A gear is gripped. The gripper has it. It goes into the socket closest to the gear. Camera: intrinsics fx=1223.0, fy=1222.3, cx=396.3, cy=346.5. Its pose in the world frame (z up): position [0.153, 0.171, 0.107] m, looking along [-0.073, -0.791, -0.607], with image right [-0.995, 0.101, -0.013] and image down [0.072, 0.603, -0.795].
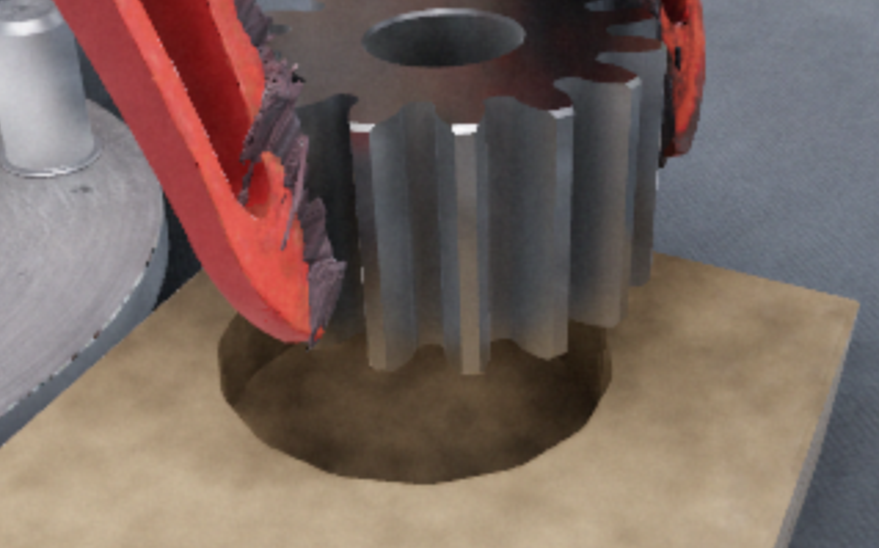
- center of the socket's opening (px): [414, 347]
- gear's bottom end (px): [451, 263]
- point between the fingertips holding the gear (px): [463, 207]
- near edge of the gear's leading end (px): [452, 378]
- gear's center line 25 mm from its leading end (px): [443, 40]
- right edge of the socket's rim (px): [612, 348]
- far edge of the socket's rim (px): [416, 241]
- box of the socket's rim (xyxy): [218, 242, 611, 483]
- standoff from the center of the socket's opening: 10 mm
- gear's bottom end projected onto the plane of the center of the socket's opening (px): [449, 335]
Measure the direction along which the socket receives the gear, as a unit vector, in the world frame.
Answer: [0.00, 0.00, -1.00]
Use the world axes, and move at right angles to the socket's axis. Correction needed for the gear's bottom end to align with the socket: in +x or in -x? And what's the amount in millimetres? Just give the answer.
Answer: +x, 4 mm
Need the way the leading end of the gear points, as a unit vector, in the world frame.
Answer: [-0.04, 0.05, -1.00]
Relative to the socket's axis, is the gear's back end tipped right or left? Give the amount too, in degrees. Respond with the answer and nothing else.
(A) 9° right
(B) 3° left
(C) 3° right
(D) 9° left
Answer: B
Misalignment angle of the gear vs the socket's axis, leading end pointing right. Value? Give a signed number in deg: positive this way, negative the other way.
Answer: +3
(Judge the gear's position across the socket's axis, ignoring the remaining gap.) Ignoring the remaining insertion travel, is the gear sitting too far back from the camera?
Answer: Yes.
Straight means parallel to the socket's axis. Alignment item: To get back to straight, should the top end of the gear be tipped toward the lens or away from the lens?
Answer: The top end should be tipped 3° toward the lens.
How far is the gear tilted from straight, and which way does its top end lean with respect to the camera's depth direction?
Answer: 3 degrees, top end away from the camera
